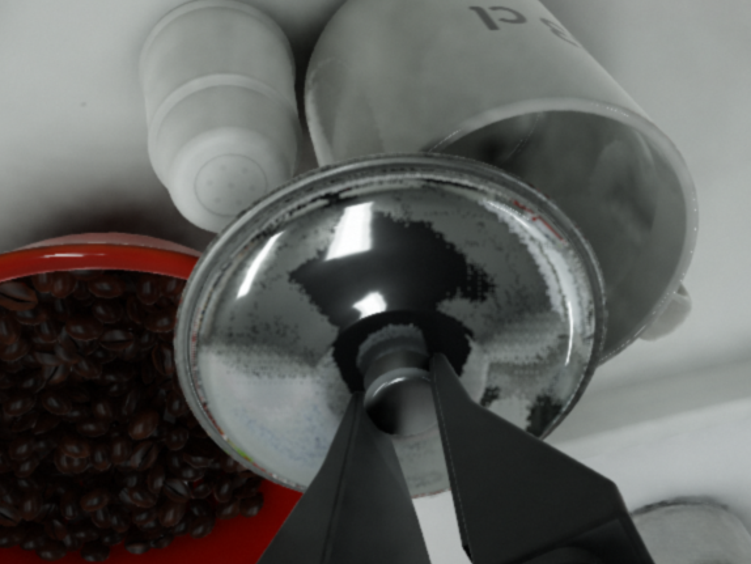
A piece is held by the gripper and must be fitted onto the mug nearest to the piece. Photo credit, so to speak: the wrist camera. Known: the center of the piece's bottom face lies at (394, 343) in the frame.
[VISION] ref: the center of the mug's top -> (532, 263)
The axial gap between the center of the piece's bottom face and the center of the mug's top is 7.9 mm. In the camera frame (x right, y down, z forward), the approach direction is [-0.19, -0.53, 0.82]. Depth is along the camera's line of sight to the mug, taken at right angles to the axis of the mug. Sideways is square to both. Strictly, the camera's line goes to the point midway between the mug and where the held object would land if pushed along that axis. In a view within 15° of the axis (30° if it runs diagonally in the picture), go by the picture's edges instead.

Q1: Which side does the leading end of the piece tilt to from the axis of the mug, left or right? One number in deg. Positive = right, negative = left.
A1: +4

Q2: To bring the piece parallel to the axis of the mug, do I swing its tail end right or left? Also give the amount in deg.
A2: right, 4 deg

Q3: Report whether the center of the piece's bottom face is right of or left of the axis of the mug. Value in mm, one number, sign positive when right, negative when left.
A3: -35.4

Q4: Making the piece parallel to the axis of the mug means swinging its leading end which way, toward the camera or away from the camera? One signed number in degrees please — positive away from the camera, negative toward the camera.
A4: -2

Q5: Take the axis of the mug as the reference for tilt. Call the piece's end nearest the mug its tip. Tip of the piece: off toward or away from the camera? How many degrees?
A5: Away, 2°
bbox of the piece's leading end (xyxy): [174, 151, 605, 496]
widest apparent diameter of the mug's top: 361 px
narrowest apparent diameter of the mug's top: 279 px
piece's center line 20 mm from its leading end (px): (406, 405)
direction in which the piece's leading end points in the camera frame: [-0.11, -0.53, 0.84]
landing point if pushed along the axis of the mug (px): (387, 322)
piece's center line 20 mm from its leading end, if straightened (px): (414, 405)
